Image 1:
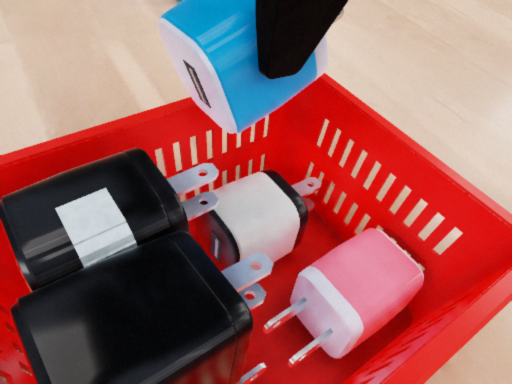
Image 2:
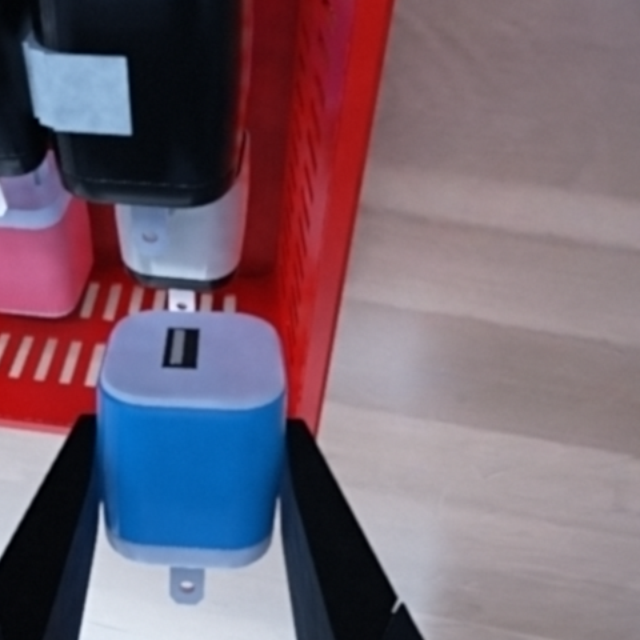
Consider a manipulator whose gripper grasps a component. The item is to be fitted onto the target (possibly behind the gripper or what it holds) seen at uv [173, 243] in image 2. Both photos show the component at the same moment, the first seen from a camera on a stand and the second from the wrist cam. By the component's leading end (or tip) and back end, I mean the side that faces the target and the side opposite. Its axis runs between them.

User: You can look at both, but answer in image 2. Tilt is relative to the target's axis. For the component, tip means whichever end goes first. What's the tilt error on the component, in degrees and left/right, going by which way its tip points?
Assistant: 3° left
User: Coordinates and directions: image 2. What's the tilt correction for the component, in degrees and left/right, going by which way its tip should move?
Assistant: 3° right
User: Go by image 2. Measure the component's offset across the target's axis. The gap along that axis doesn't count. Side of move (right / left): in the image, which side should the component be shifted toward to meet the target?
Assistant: Left
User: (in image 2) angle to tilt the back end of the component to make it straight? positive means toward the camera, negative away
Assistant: -18°
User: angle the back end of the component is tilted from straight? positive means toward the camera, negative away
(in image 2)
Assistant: +18°
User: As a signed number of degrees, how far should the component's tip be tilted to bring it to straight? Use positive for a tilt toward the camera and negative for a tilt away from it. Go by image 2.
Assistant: +18°
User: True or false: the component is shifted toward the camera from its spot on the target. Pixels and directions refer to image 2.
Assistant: False
